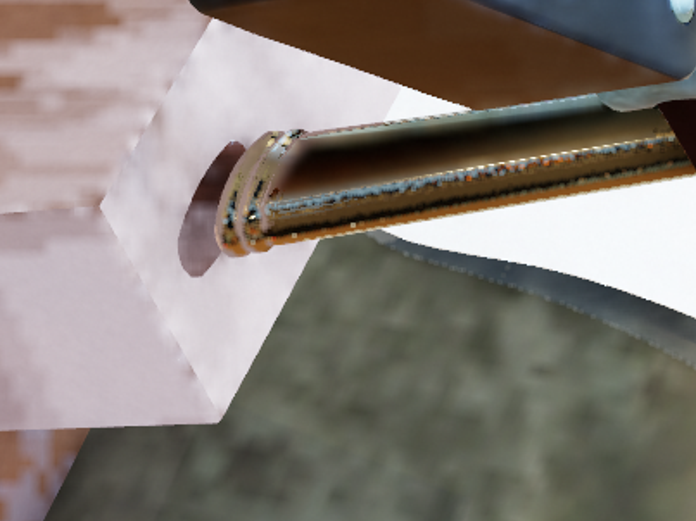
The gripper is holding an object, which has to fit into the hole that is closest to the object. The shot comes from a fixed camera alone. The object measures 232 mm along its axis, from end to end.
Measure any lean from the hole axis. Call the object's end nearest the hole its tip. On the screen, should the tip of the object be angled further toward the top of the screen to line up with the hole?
Yes
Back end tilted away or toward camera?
toward
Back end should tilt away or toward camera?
away
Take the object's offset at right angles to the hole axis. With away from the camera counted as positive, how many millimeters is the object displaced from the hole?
-1.1 mm
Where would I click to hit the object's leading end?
(238, 197)
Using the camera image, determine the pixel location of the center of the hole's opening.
(215, 209)
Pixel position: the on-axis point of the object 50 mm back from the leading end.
(562, 147)
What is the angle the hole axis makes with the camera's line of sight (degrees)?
56 degrees
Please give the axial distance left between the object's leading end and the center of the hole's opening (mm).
4.5 mm
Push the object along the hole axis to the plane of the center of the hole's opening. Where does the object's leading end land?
(210, 199)
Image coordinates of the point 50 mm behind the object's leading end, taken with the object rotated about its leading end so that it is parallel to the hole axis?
(573, 171)
